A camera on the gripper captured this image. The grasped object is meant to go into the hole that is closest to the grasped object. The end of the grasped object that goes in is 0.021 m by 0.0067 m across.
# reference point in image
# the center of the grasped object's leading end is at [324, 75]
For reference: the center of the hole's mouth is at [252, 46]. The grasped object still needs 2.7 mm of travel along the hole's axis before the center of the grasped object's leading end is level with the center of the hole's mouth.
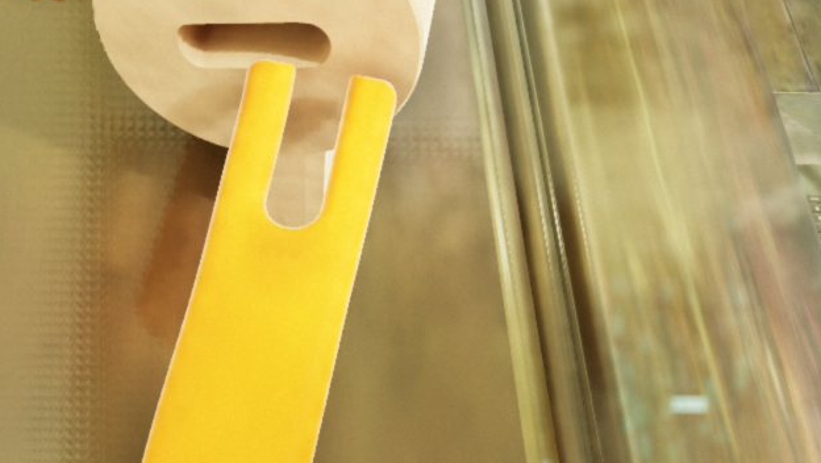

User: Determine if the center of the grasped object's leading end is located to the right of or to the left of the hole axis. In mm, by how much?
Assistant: 10.8 mm right

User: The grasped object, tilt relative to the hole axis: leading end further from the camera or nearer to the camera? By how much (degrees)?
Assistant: 7 degrees nearer

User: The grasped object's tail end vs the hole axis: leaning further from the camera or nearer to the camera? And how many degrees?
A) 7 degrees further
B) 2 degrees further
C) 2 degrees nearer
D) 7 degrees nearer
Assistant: A

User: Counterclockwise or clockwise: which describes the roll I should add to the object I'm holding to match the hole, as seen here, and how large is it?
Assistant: Counterclockwise, 14°.

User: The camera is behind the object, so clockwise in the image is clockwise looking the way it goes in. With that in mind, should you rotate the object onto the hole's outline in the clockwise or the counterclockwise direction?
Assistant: Rotate it in the counterclockwise direction.

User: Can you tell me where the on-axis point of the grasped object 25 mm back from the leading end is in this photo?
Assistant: [285, 233]

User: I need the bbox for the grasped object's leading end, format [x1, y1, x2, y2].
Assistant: [251, 51, 397, 97]

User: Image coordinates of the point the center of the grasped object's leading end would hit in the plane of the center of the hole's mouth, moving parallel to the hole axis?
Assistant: [327, 61]
